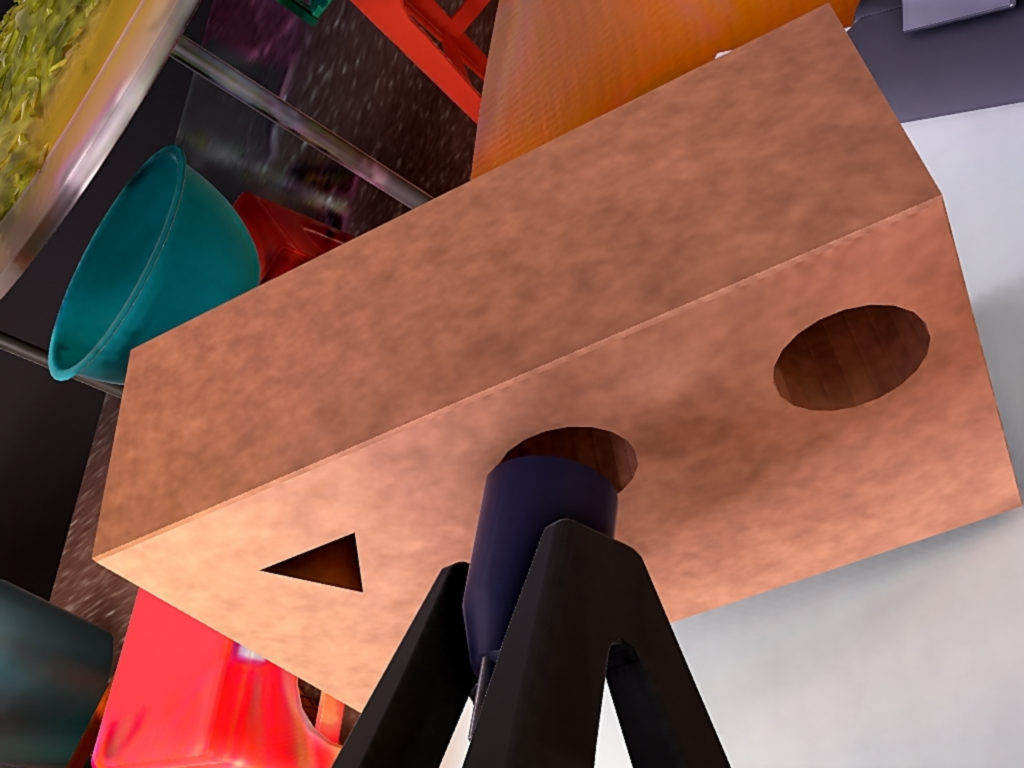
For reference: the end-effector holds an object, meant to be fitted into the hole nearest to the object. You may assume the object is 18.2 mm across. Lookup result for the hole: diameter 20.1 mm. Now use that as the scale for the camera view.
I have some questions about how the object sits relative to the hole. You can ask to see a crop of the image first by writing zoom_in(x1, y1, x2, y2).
zoom_in(410, 320, 690, 600)
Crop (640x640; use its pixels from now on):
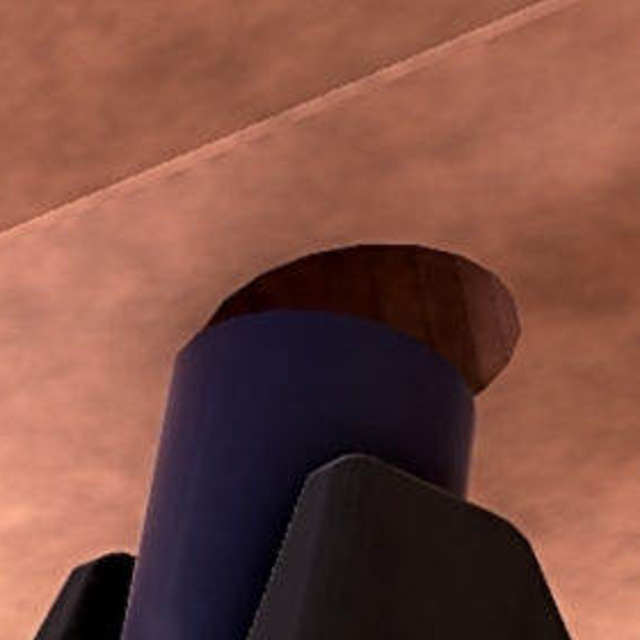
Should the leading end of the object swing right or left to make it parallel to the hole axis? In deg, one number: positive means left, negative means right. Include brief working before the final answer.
Leading end at (322, 400)
10 mm back along its center line: (300, 547)
If it were straight, that would be at (344, 545)
The difference has a component of 44.2 px left
At about 17.64 px/mm, that's 44.2 / 17.64 = 2.5 mm
Its rear end leans asin(2.5 / 10) = 14° that way, so its leading end points right
Answer: 14
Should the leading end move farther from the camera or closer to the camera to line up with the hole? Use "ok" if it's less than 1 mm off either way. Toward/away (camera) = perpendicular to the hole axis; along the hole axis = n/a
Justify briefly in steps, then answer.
Leading end at (322, 400), hole at (358, 346)
Gap along the axis ≈ 5.2 mm
Pushed straight in, it lands at (311, 330)
Its miss has a component of 24.0 px closer to the camera
Scale that way ≈ 9.6 px/mm
Offset = 24.0 / 9.6 = 2.5 mm
Answer: Farther
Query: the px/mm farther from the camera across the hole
9.5
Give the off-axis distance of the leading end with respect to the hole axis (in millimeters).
3.7
